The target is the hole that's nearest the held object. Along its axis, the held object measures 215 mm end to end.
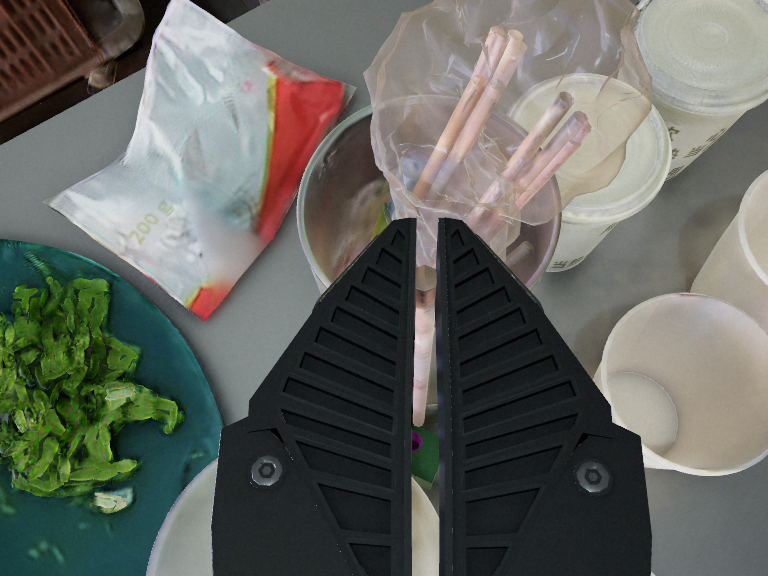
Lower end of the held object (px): (418, 421)
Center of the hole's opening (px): (411, 441)
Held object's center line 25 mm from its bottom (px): (418, 414)
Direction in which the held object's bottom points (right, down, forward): [0.04, 0.31, 0.95]
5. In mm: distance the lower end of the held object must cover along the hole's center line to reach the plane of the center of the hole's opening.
Can't tell exactly when looking along the axis: probably 0 to 19 mm. A look from the side would settle it.
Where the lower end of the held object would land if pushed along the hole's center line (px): (418, 423)
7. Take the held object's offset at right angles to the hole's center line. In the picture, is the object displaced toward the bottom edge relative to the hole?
No
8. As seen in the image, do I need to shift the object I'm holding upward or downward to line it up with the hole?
downward
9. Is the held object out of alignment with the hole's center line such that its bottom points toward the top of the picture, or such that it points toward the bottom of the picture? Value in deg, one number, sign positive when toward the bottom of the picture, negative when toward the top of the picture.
-2.4
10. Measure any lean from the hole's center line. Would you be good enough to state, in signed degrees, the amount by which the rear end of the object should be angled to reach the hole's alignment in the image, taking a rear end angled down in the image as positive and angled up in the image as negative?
-2.4°
